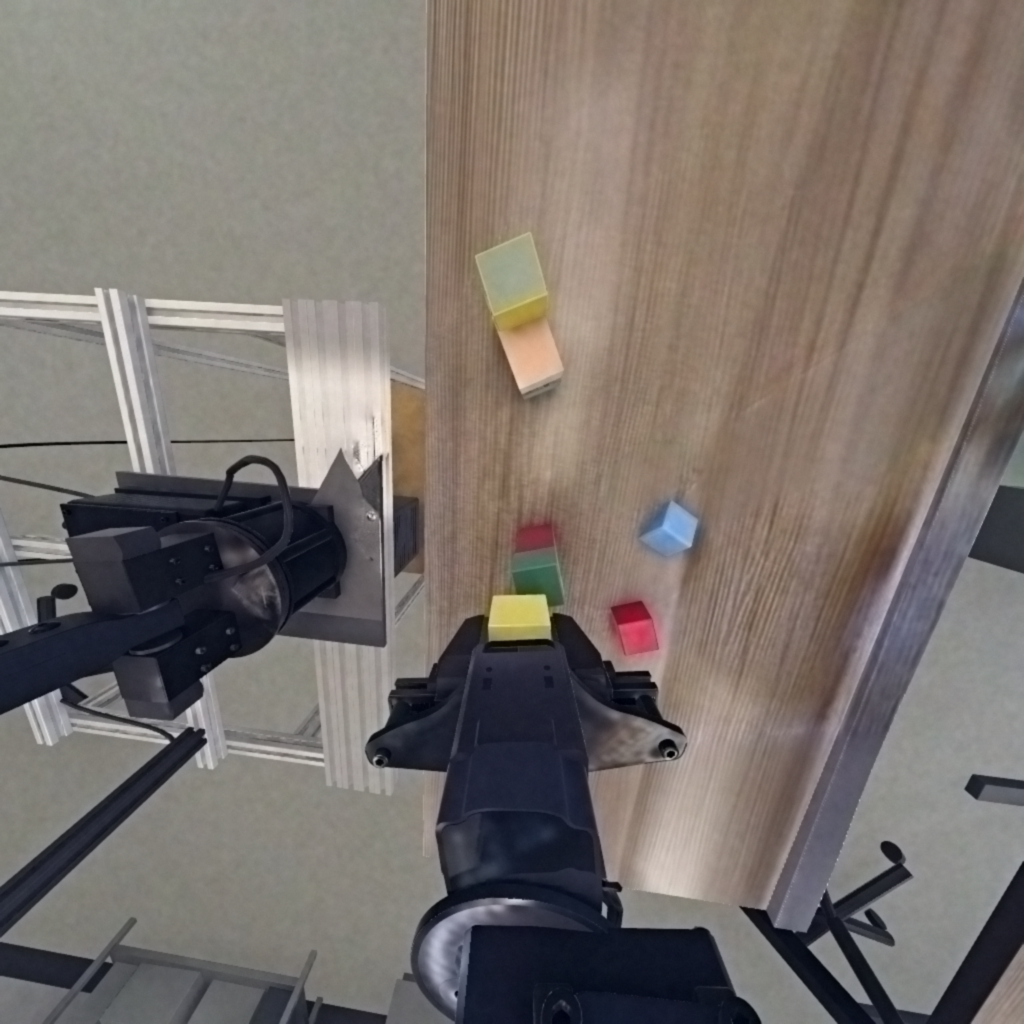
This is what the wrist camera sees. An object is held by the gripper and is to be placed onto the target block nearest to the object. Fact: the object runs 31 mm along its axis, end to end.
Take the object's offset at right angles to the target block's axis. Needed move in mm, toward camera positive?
6.7 mm
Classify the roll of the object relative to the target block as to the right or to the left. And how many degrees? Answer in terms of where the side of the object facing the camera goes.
Right, 11°
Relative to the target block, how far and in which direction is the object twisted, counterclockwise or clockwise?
It's twisted 11° clockwise.
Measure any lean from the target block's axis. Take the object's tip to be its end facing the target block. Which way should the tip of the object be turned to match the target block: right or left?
Right
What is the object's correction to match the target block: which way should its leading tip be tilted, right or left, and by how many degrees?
Right, 4 degrees
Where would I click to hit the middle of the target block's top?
(538, 588)
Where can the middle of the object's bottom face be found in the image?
(519, 618)
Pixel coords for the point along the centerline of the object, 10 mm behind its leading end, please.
(520, 628)
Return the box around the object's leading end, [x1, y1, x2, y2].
[492, 593, 546, 642]
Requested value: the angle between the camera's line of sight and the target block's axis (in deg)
27°
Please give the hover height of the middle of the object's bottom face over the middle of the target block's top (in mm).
23.9 mm
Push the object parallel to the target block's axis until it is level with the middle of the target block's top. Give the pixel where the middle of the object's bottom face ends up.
(522, 597)
